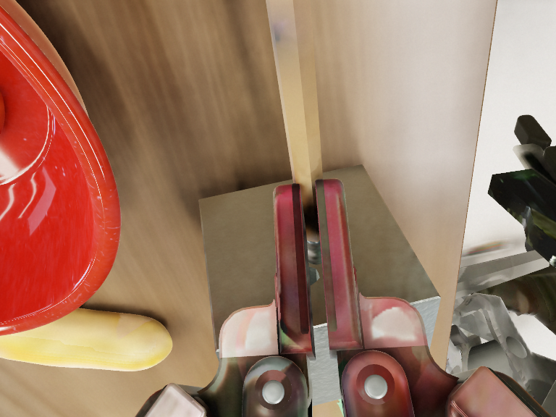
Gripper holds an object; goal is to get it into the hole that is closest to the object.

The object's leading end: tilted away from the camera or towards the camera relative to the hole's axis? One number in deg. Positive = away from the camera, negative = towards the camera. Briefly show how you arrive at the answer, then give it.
If it were straight, the object would be seen about 41° from end-on
It's seen about 31° from end-on
Its back end leans 41 - 31 = 10° towards the camera, so its leading end points away from the camera
Final answer: 10
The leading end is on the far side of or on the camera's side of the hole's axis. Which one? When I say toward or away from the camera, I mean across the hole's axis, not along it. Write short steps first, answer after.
Leading end at (316, 255), hole at (307, 275)
Gap along the axis ≈ 11.6 mm
Pushed straight in, it lands at (318, 280)
Its miss has a component of 5.4 px towards the camera
Scale that way ≈ 2.5 px/mm
Offset = 5.4 / 2.5 = 2.2 mm
Final answer: Camera's side
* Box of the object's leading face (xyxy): [304, 246, 327, 266]
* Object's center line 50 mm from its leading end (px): (302, 133)
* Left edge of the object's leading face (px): (304, 257)
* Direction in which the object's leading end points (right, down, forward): [0.12, 0.60, 0.79]
